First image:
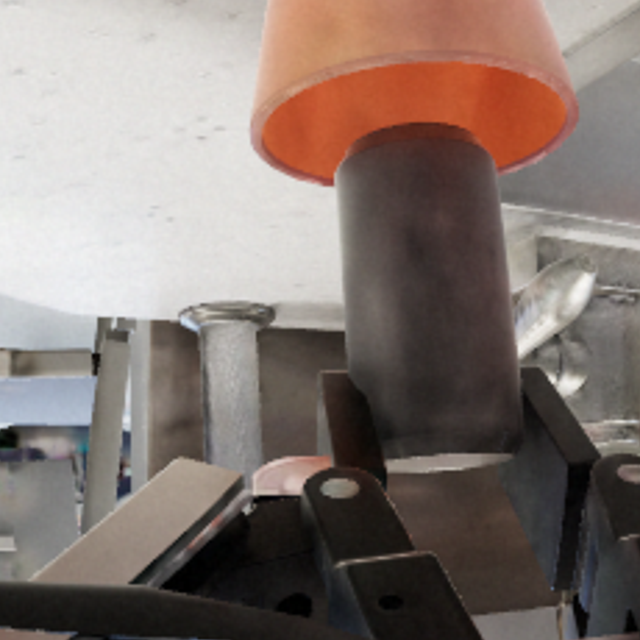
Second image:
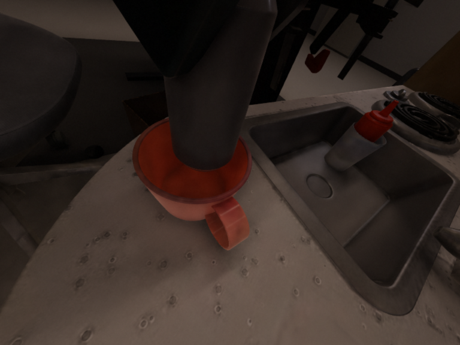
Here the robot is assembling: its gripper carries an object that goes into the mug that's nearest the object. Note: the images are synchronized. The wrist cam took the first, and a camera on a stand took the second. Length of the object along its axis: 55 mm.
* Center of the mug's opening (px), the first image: [415, 134]
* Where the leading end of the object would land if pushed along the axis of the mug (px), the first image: [412, 143]
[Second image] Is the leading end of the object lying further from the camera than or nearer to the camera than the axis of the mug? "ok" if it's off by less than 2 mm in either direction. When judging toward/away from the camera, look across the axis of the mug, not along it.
Nearer
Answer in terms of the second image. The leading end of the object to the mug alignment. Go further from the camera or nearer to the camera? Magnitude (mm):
Further, 2.5 mm
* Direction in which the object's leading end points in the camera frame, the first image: [-0.05, -0.97, 0.24]
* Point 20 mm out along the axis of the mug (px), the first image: [424, 244]
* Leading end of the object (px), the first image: [412, 151]
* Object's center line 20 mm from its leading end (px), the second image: [207, 116]
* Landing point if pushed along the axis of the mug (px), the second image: [203, 154]
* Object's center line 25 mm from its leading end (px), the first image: [426, 287]
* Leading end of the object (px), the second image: [203, 152]
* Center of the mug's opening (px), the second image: [197, 149]
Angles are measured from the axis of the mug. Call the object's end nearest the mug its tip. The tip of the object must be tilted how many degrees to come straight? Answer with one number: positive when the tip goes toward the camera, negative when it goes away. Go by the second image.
-2°
